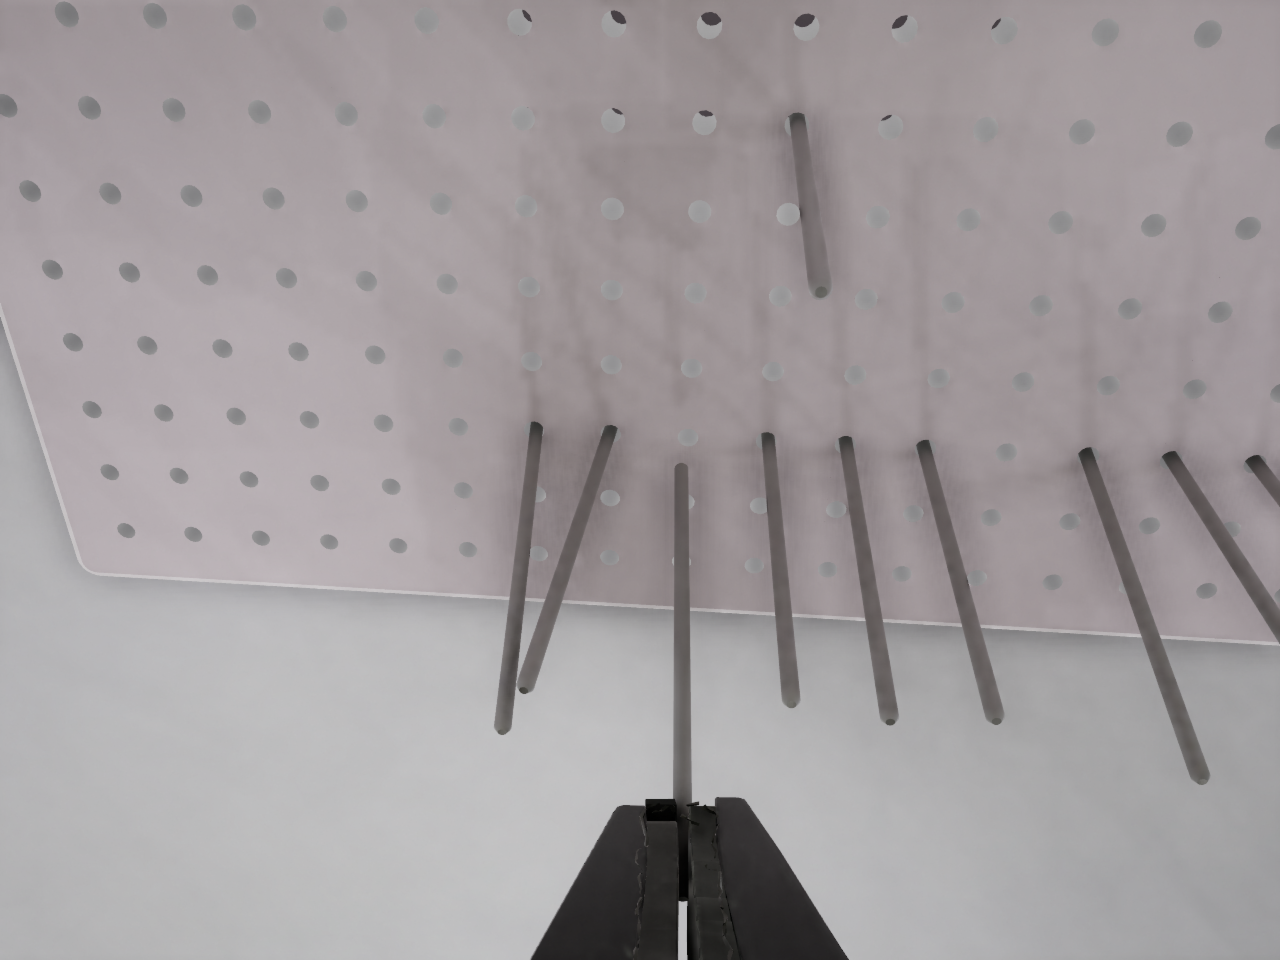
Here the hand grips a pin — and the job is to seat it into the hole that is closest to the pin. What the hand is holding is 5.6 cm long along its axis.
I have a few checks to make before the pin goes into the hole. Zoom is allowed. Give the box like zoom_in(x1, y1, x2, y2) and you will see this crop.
zoom_in(530, 380, 850, 700)
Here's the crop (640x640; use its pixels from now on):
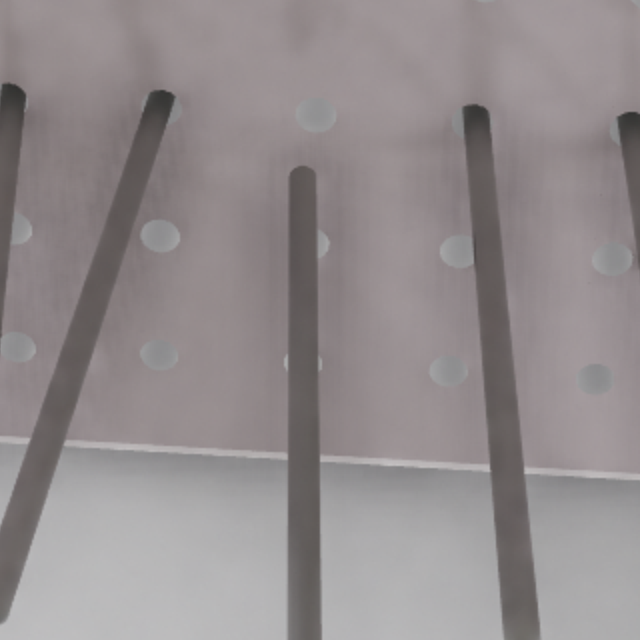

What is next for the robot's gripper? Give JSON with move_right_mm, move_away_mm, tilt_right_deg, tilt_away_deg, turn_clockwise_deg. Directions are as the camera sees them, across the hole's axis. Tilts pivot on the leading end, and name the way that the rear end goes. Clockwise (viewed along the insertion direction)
{"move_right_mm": 0.4, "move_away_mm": 0.0, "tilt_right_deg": -4, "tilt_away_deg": -9, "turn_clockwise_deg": 0}

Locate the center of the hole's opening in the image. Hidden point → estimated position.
(316, 115)

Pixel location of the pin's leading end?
(302, 170)

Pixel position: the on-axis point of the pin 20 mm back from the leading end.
(303, 410)

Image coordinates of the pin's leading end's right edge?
(316, 171)

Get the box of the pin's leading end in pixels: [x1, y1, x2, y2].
[288, 160, 316, 181]

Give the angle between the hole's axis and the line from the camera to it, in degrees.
29.7 degrees

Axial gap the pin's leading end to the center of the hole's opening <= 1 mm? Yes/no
no

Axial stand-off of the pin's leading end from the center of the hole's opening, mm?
7 mm

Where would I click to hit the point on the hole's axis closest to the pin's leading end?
(309, 171)

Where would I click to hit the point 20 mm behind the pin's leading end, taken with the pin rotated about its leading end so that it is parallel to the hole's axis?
(280, 365)
